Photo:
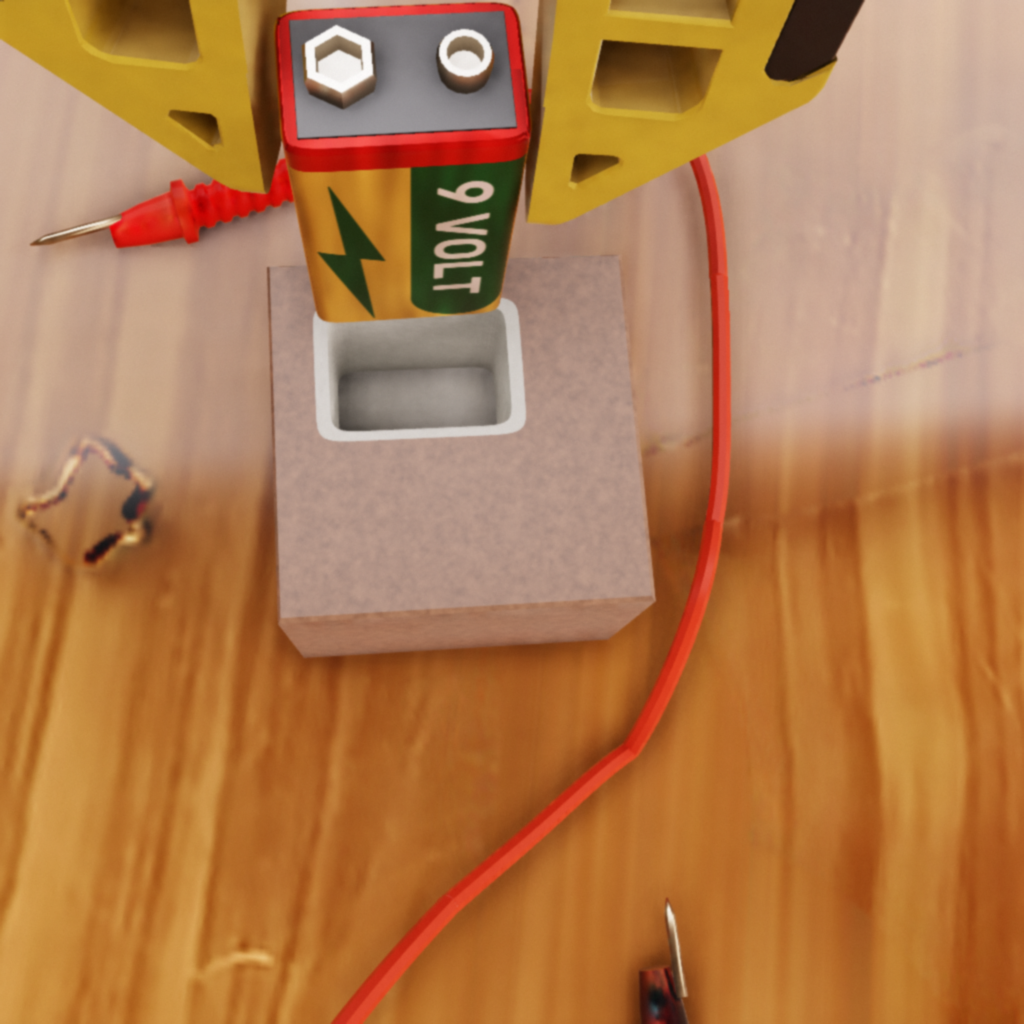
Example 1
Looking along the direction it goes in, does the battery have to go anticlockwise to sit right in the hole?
No
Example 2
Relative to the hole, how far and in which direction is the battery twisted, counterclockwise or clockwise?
It's twisted 2° counterclockwise.
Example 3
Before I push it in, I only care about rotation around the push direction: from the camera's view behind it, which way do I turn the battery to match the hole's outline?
Clockwise
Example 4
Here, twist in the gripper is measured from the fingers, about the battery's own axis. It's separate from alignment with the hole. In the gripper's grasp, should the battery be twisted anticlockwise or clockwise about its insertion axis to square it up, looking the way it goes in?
Clockwise
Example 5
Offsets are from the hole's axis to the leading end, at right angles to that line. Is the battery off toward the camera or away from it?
away
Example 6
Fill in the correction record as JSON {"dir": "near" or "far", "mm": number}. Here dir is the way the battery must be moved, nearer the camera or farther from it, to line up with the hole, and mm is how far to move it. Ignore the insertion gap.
{"dir": "near", "mm": 2.8}
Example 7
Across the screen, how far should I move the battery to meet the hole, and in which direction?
2.1 mm to the right
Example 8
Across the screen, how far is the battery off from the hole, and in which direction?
2.1 mm to the left
